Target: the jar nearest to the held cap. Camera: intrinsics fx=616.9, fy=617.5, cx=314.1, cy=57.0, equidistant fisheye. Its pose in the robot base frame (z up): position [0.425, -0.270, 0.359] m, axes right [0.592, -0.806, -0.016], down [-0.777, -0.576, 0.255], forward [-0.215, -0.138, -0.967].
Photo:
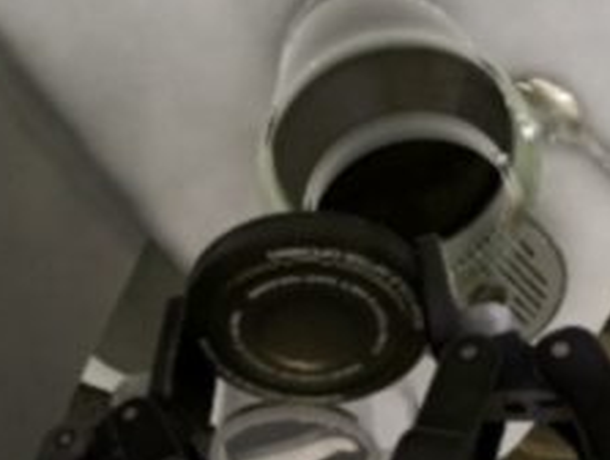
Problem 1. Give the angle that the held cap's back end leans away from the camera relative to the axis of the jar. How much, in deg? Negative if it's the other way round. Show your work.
Leading end at [309, 308]
10 mm back along its center line: [309, 334]
If it were straight, that would be at [308, 331]
The difference has a component of 3.1 px away from the camera
At about 2.88 px/mm, that's 3.1 / 2.88 = 1.1 mm
Its back end leans asin(1.1 / 10) = 6° that way, so its leading end points towards the camera
Final answer: 6
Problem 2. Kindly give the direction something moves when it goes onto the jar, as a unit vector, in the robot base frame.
[0.00, 0.00, -1.00]
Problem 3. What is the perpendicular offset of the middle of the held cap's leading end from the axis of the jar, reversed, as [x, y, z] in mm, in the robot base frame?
[33.5, -10.3, 0.0]
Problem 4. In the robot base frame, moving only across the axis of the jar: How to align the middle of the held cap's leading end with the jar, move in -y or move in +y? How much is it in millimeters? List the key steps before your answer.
Move right ≈ 30.2 mm, along [0.68, -0.74, 0.00]
Move away from the camera ≈ -17.7 mm, along [-0.74, -0.68, 0.00]
y: 30.2 × -0.74 + -17.7 × -0.68 = -10.3 mm
Final answer: 10.3 mm -y
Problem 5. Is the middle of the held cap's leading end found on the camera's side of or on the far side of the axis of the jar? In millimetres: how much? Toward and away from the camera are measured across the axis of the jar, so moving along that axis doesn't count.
17.7 mm to the far side
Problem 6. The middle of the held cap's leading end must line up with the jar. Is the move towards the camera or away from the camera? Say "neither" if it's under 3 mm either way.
towards
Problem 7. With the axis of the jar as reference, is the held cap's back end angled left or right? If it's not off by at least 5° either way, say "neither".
neither
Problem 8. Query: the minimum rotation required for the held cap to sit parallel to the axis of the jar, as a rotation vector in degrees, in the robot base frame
[-4, 5, 0]
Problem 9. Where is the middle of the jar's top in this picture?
[416, 235]
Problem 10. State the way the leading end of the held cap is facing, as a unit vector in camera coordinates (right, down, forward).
[0.01, -0.36, 0.93]
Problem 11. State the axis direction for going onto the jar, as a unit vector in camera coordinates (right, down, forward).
[0.02, -0.26, 0.97]
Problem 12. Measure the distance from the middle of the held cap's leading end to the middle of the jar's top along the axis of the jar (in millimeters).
4.4
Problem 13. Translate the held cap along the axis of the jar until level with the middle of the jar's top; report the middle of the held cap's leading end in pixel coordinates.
[310, 299]
